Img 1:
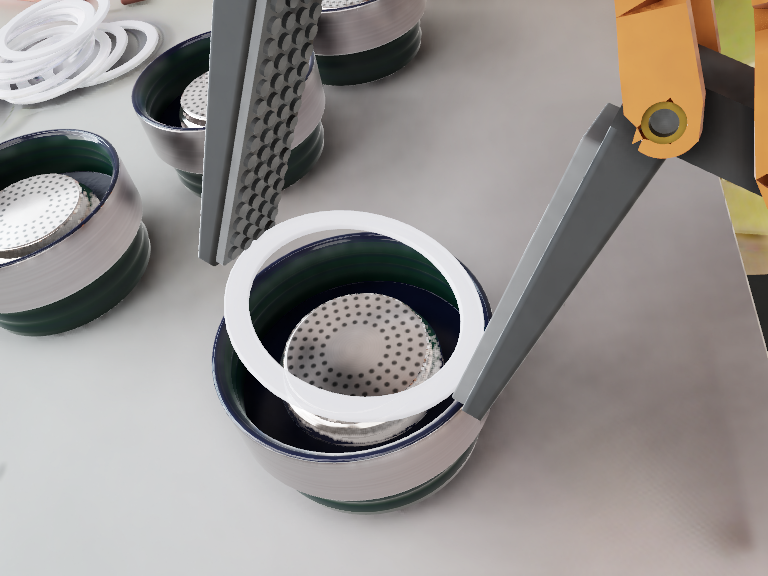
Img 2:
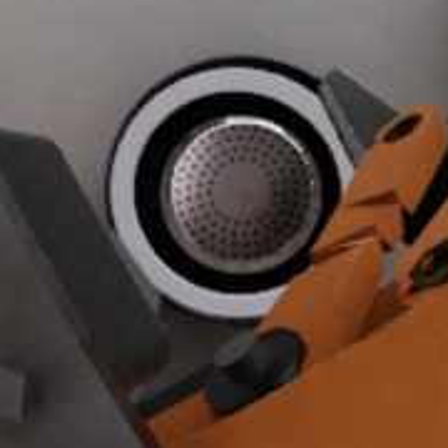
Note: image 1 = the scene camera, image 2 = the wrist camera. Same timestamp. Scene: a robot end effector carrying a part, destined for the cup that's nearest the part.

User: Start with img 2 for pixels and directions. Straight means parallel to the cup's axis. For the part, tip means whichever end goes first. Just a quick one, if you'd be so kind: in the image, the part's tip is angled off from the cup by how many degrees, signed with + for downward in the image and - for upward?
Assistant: -15°

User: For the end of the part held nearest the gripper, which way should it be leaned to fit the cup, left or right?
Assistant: right

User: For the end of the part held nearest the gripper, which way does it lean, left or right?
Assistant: left

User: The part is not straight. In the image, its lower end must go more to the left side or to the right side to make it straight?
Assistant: left

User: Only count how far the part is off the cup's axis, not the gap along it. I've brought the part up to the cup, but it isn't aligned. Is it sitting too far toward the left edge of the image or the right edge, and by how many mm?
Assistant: The left edge, 2.4 mm

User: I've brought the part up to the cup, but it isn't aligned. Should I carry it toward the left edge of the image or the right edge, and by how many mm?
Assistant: The right edge, 2.4 mm

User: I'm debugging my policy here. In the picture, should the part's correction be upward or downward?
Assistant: Upward
